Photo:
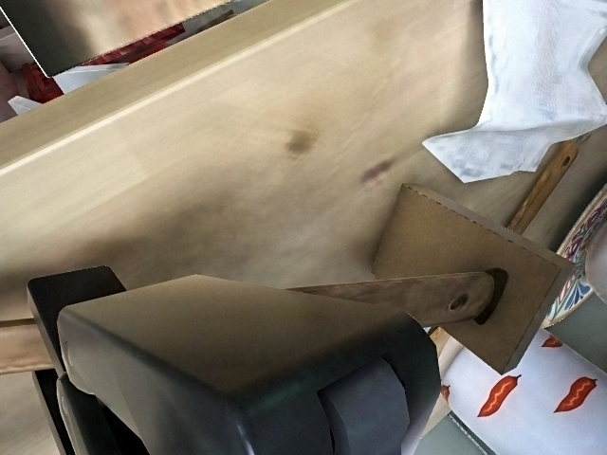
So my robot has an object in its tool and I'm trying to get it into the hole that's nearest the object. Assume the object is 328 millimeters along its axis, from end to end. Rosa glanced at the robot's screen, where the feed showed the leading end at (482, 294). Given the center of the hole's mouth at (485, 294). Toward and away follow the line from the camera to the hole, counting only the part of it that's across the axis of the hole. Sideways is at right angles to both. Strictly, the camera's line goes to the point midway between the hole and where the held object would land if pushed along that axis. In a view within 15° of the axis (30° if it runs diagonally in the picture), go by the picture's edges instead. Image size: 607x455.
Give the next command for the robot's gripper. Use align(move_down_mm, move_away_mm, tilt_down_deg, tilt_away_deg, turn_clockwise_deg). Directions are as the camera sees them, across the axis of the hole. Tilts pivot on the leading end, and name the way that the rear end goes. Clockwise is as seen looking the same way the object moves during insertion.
align(0.4, 0.6, 7, -6, 0)
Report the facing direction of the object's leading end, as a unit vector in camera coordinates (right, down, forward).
[0.88, 0.01, 0.48]
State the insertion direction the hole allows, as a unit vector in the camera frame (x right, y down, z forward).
[0.79, -0.06, 0.61]
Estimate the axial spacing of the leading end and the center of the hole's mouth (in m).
0.0029 m
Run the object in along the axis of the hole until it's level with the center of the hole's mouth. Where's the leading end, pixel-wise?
(486, 293)
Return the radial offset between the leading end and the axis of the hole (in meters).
0.0007 m
